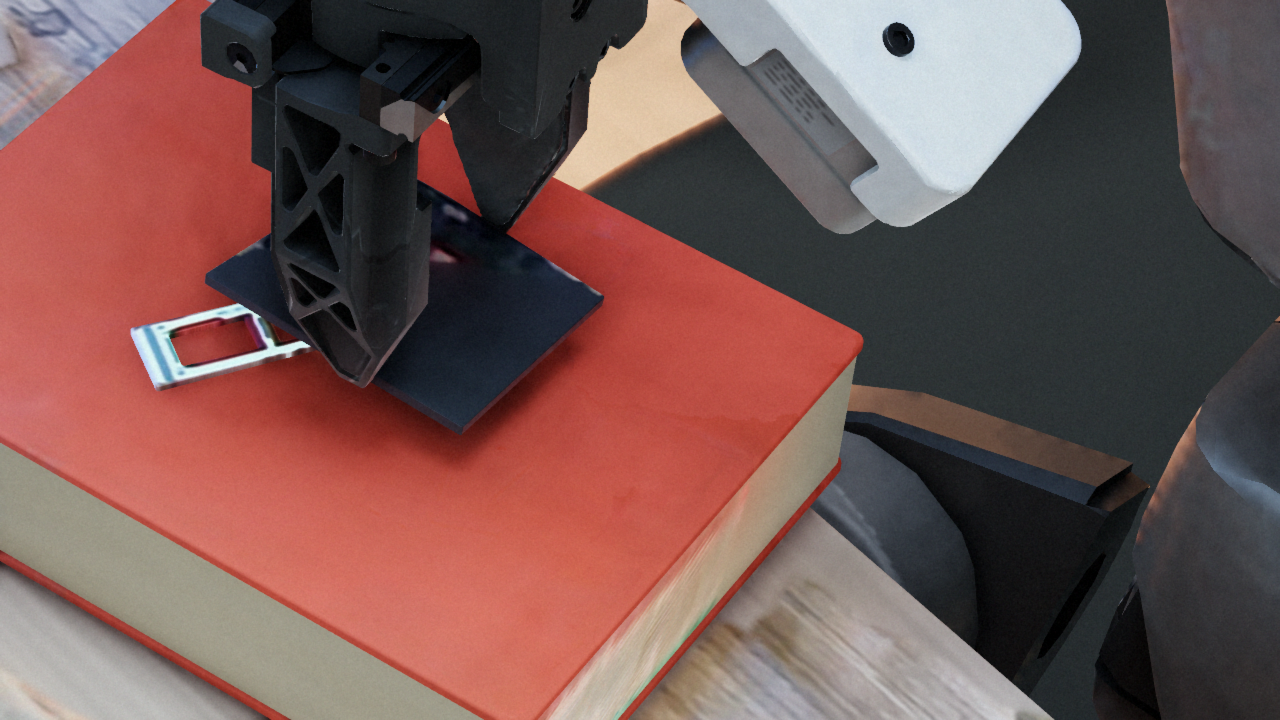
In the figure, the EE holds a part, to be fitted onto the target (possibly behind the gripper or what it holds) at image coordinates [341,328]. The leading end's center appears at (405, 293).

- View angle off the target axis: 43°
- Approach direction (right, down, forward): [-0.08, 0.67, 0.74]
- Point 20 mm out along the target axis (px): (343, 254)
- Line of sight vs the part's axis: 40°
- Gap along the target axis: 14.9 mm
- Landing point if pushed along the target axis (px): (402, 347)
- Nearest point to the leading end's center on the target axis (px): (342, 273)
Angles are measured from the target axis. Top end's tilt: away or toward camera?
toward
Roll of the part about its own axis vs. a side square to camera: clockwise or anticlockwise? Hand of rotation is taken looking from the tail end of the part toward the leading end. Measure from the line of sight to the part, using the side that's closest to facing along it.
Clockwise
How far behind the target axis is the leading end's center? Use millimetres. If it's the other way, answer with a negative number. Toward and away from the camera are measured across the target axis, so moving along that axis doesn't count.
-4.4
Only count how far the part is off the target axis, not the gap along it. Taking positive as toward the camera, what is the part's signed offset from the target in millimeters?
+4.4 mm
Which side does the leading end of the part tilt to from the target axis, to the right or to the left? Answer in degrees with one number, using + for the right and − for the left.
-5
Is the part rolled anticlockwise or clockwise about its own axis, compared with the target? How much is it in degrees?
1° clockwise
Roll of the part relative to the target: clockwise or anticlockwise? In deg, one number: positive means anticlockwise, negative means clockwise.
-1
